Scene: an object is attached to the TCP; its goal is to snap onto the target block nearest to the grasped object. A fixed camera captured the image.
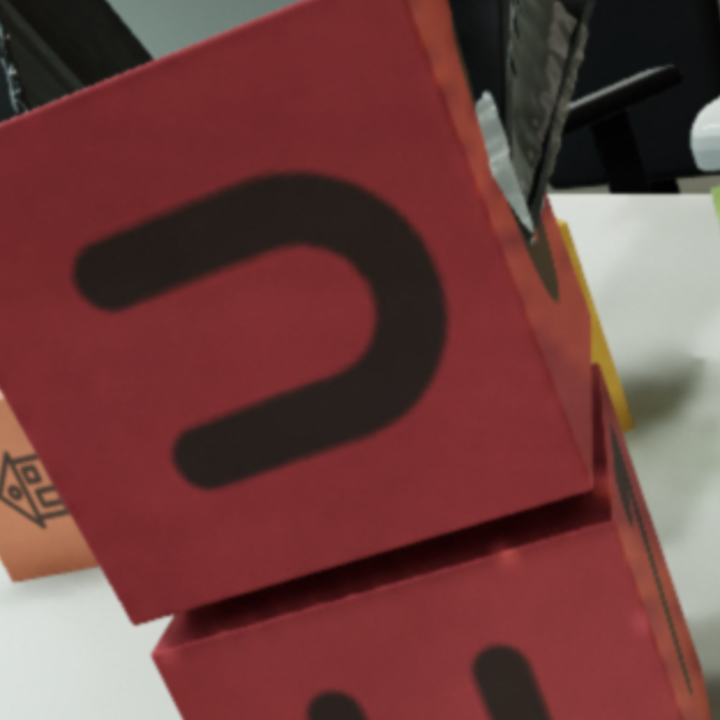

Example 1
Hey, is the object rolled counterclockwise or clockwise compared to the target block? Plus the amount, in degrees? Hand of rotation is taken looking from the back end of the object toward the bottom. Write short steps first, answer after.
Across its bottom, its midline runs from x=203, y=512 to x=593, y=389
Matched to the target block, that would run from x=200, y=516 to x=592, y=386
So it's rolled about 2° clockwise
Final answer: Clockwise, 2°
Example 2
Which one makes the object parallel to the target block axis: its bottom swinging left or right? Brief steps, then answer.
Bottom at x=390, y=453
30 mm back along its center line: x=284, y=214
If it were straight, that would be at x=292, y=209
The difference has a component of 9.3 px left
At about 9.31 px/mm, that's 9.3 / 9.31 = 1.0 mm
Its back end leans asin(1.0 / 30) = 2° that way, so its bottom points right
Final answer: Left
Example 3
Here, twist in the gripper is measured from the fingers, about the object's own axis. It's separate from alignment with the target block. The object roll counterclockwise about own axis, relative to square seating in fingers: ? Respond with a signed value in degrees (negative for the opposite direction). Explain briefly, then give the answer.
Across its bottom, its midline runs from x=203, y=512 to x=593, y=389
Square in the fingers, that would run from x=201, y=516 to x=592, y=386
So it's rolled about 2° clockwise
Final answer: -2
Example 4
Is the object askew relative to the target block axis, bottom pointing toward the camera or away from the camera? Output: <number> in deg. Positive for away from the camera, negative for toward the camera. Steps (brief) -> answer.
If it were straight, the object would be seen about 72° from end-on
It's seen about 69° from end-on
Its back end leans 72 - 69 = 3° toward the camera, so its bottom points away from the camera
Final answer: 3
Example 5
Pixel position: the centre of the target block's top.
x=403, y=487
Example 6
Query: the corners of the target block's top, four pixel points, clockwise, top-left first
x=259, y=466, x=599, y=359, x=617, y=518, x=145, y=656
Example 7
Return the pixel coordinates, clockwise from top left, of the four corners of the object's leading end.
x=254, y=428, x=592, y=317, x=594, y=491, x=132, y=628
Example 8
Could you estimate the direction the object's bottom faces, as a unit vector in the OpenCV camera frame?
[0.35, 0.87, 0.34]
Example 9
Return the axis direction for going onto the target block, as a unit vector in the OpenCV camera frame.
[0.33, 0.89, 0.30]
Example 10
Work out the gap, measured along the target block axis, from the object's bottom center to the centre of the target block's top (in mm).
4.6 mm
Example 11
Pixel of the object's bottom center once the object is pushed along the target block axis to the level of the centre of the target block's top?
x=404, y=488
